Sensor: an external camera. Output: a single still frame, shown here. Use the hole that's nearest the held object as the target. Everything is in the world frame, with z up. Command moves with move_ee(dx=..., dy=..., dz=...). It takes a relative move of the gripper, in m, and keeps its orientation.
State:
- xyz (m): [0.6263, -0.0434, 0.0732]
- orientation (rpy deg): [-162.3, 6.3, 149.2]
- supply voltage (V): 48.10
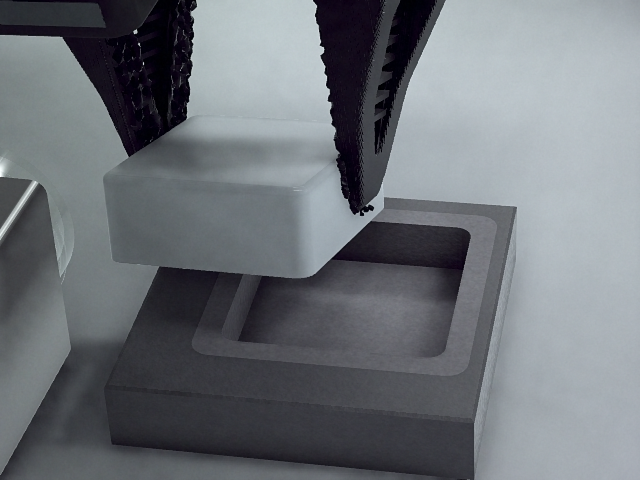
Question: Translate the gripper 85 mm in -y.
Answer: move_ee(dx=0.0000, dy=-0.0850, dz=0.0000)
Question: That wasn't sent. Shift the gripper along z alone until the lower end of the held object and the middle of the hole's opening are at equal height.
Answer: move_ee(dx=0.0000, dy=0.0000, dz=-0.0099)
